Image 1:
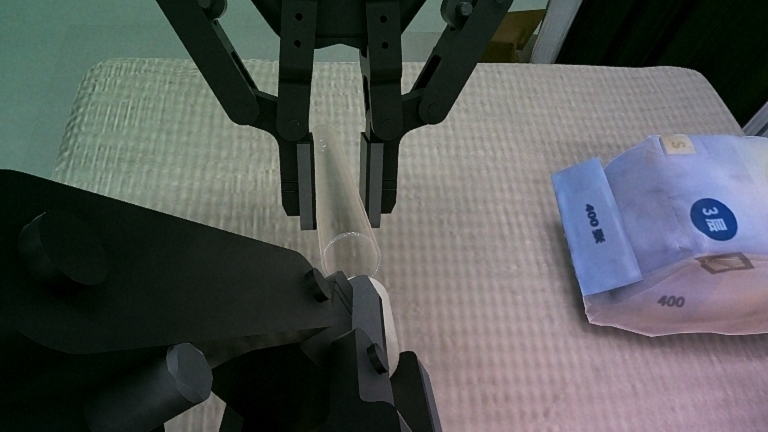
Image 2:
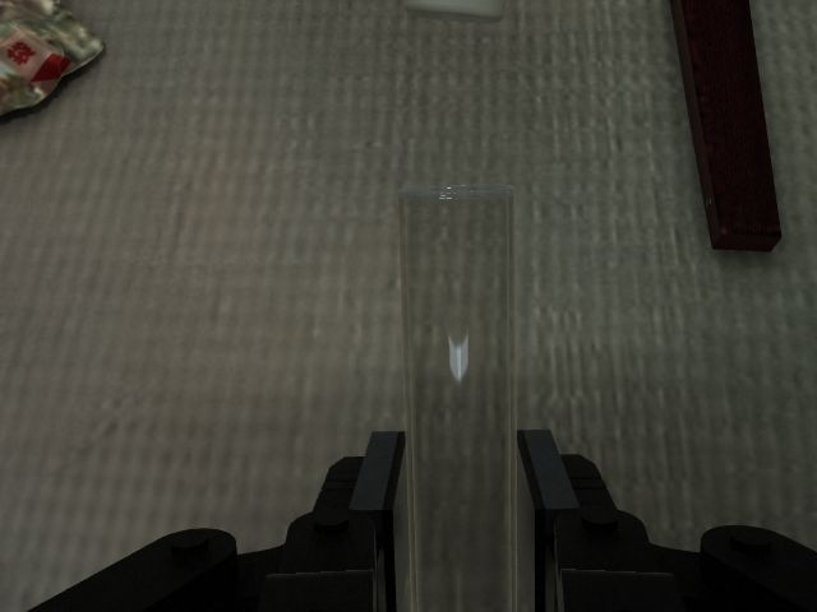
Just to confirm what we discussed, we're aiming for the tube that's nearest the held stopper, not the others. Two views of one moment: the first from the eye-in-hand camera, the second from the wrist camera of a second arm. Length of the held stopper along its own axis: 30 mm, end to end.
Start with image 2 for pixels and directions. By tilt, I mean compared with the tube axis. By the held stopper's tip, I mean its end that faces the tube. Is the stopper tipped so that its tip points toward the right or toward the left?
Its tip points toward the left.

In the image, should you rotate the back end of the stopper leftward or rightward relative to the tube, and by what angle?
Leftward, 7°

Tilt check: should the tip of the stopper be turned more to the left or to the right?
right

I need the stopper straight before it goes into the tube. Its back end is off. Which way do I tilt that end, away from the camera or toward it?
Away from the camera.
